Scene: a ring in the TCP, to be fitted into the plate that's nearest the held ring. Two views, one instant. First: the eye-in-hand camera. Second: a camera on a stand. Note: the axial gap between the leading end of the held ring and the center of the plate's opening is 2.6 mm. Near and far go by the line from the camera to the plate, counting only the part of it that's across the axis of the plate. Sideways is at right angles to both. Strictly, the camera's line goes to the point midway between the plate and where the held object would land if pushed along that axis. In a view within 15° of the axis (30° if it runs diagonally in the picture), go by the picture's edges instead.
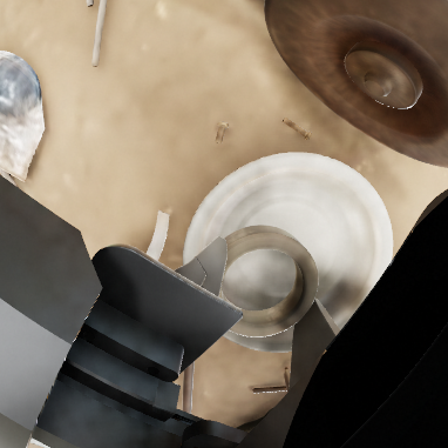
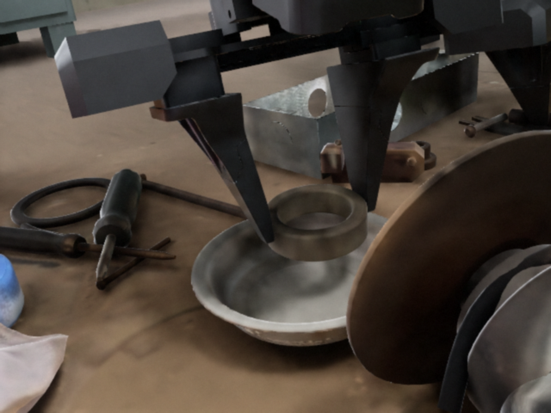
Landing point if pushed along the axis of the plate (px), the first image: (257, 274)
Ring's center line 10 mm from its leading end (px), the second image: (315, 214)
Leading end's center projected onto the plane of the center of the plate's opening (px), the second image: (316, 237)

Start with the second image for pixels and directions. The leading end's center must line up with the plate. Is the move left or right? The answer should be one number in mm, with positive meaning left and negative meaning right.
6.7

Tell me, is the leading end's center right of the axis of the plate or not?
Yes
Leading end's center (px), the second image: (316, 232)
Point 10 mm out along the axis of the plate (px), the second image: (302, 237)

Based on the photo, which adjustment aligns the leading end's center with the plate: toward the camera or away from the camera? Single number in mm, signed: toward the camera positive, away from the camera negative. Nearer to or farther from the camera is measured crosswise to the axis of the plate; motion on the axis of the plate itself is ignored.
16.9

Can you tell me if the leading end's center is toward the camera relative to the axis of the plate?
No
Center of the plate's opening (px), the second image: (304, 256)
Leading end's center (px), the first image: (258, 276)

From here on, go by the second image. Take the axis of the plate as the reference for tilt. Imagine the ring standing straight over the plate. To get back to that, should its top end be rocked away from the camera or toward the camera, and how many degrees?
Away from the camera, 4 degrees.

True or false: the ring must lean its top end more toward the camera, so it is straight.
False
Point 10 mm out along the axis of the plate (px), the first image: (300, 275)

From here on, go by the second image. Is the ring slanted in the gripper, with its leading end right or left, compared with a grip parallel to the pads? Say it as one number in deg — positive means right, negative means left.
0
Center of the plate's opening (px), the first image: (295, 266)
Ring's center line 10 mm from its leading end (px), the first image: (262, 286)

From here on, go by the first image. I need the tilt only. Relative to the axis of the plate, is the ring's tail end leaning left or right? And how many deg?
Right, 4°

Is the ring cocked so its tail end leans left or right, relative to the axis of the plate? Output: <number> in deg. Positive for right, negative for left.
4
